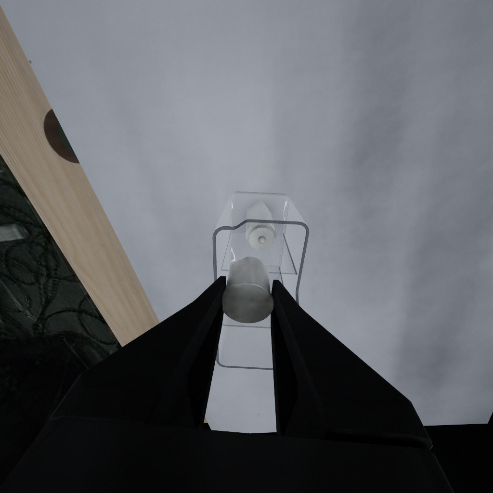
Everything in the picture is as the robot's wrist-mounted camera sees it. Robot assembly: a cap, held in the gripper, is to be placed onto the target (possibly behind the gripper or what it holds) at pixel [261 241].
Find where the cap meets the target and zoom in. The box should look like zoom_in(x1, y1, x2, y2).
zoom_in(200, 230, 300, 330)
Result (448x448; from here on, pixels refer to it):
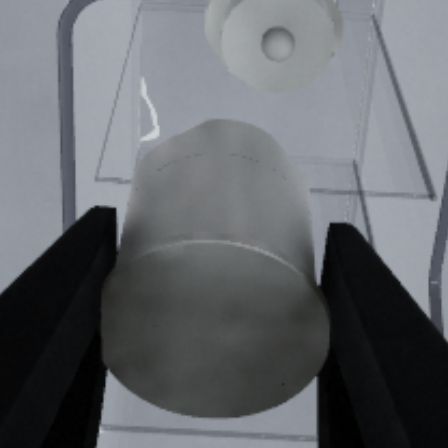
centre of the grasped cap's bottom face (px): (220, 195)
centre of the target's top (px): (278, 51)
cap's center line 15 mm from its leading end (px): (215, 269)
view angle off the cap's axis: 37°
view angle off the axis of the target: 25°
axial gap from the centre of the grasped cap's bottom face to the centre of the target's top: 34.2 mm
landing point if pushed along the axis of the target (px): (224, 80)
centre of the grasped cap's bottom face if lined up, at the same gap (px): (286, 161)
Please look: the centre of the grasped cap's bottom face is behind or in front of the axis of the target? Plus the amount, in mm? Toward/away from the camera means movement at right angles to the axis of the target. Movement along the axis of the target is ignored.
5.2 mm behind
